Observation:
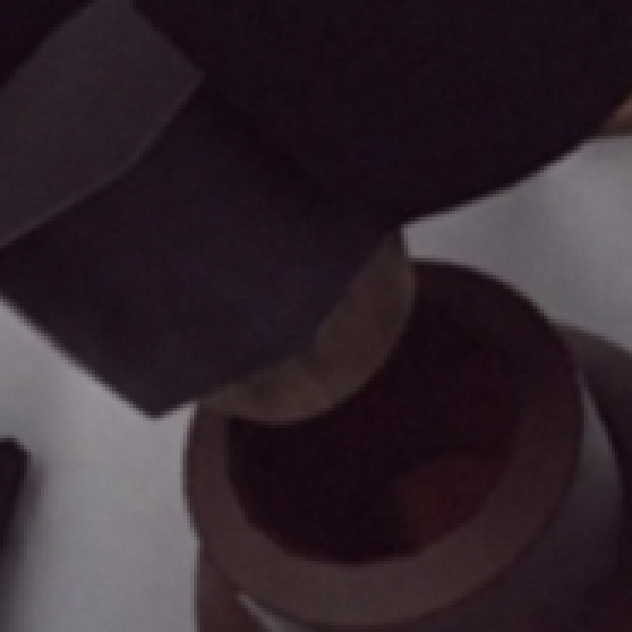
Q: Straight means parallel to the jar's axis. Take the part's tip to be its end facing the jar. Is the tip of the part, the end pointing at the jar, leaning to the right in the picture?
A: Yes

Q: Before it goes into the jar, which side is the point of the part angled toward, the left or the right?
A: It's angled toward the right.

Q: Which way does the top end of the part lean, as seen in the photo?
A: Left

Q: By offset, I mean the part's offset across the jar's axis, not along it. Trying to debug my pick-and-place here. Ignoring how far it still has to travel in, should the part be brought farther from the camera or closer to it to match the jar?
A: Closer

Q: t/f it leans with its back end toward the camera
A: false

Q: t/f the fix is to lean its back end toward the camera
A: true

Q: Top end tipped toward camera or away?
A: away
